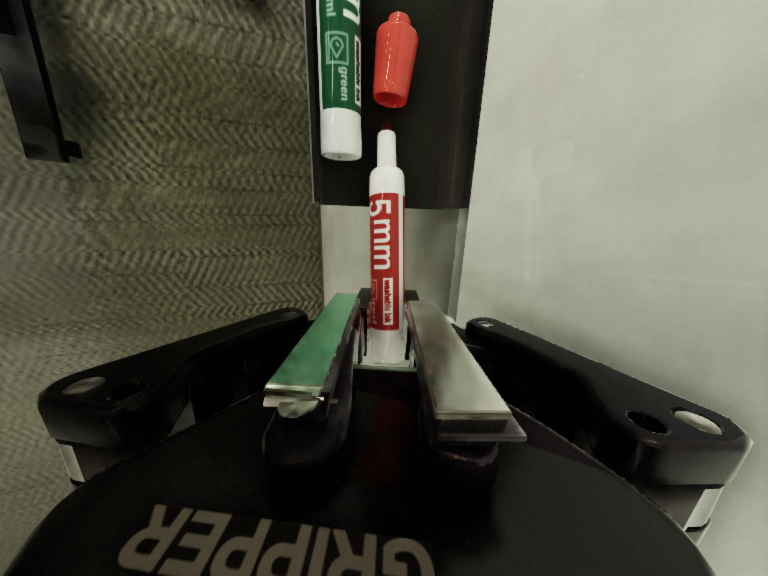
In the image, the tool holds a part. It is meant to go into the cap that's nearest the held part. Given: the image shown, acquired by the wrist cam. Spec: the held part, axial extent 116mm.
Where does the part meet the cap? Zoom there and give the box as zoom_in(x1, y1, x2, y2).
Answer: zoom_in(350, 80, 480, 210)
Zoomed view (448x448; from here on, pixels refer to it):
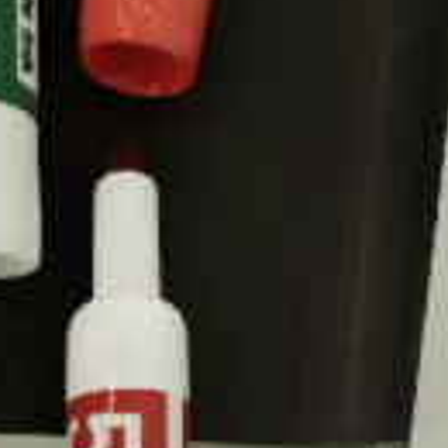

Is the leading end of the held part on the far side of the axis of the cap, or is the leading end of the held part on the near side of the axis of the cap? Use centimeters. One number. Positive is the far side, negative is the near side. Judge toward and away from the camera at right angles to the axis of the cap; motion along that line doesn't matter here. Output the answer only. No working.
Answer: 0.49

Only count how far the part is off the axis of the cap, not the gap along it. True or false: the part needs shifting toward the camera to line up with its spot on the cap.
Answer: True

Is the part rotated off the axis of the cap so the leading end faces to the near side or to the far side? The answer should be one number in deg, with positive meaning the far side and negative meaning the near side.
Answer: 10

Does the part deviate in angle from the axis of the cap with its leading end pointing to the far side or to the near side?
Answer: Far side

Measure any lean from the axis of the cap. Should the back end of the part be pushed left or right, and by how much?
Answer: Left, 8°

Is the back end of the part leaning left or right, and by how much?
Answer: Right, 8°

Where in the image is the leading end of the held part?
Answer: [125, 148]

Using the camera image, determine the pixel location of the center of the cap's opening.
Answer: [136, 70]

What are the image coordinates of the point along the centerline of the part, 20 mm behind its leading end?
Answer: [126, 297]

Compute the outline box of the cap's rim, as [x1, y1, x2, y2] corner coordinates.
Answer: [86, 43, 187, 94]

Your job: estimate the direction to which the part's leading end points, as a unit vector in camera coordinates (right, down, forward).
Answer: [-0.01, -1.00, -0.09]

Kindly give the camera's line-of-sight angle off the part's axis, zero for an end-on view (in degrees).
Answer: 62

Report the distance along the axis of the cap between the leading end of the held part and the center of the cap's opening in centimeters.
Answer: 0.75 cm

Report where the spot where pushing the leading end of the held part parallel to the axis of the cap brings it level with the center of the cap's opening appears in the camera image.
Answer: [133, 86]
